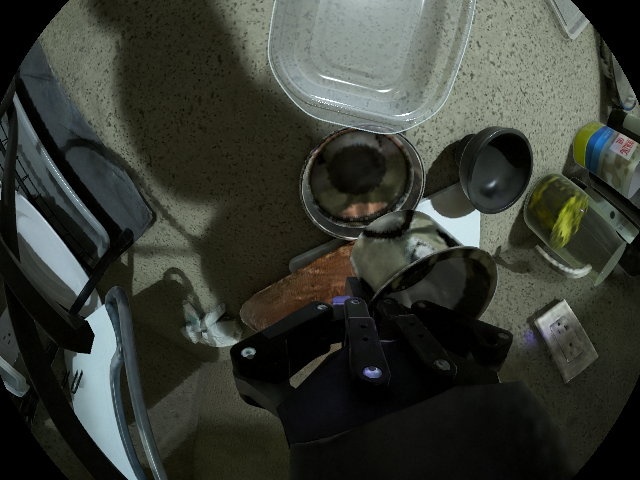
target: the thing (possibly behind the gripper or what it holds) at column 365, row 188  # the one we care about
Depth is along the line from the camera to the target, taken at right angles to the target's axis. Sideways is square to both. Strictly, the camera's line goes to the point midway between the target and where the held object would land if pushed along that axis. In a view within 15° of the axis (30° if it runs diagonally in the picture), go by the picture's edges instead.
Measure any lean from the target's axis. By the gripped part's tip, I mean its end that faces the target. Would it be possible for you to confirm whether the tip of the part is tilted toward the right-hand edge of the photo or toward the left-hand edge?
It is tilted toward the left-hand edge.
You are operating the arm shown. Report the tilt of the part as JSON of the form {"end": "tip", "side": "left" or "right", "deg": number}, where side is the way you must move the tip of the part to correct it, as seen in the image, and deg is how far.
{"end": "tip", "side": "right", "deg": 5}
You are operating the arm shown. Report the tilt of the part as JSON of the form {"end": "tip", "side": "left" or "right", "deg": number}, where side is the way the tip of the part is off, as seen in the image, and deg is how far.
{"end": "tip", "side": "left", "deg": 5}
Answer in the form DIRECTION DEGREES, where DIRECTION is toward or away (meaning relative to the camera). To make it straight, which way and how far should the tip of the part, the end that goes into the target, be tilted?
toward 7
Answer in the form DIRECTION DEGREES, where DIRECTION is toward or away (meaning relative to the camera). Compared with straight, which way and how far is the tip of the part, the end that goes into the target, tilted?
away 7
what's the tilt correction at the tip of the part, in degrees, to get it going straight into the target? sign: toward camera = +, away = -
+7°
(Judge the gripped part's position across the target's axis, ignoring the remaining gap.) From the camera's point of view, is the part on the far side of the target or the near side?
The far side
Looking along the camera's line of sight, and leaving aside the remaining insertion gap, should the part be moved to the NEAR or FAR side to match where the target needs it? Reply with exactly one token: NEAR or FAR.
NEAR
